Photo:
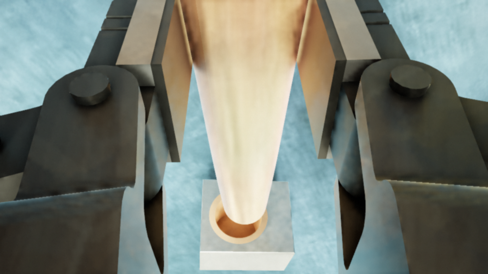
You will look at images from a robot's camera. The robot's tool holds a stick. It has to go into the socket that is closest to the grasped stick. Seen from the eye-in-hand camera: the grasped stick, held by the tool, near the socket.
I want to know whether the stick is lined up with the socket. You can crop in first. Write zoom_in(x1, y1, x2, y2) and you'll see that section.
zoom_in(130, 90, 310, 270)
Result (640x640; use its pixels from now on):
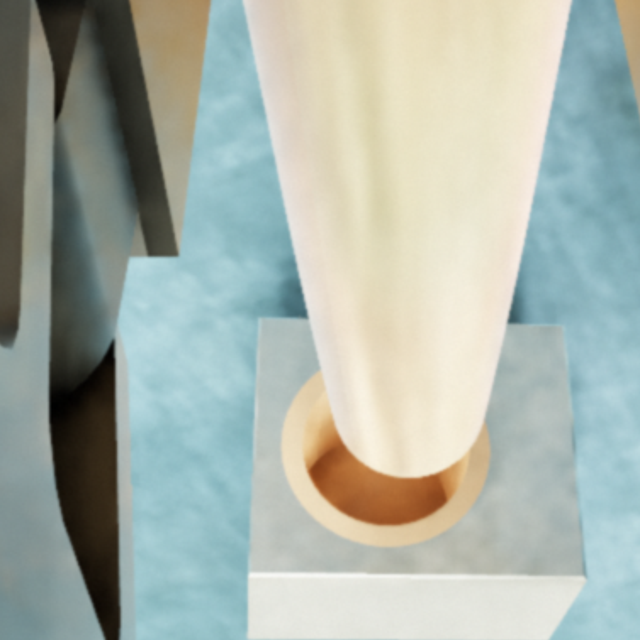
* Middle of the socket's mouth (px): (386, 444)
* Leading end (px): (408, 403)
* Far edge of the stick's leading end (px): (423, 331)
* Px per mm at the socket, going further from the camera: 5.8
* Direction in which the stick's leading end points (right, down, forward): [0.00, 0.41, 0.91]

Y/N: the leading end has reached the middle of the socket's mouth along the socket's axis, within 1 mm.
No
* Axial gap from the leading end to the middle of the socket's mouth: 15.5 mm
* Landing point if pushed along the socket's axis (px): (399, 442)
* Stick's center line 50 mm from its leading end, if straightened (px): (446, 238)
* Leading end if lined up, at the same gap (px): (394, 405)

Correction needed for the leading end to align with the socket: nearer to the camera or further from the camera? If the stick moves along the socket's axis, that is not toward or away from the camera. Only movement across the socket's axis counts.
Nearer

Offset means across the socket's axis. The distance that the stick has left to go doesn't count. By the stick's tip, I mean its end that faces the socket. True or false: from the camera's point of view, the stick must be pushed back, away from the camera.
False

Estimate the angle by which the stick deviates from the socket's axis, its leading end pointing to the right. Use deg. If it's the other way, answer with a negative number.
4

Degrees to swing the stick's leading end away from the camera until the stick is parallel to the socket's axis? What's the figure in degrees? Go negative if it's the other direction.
-9

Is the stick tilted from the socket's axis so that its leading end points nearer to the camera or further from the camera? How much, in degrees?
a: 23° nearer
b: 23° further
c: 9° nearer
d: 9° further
d
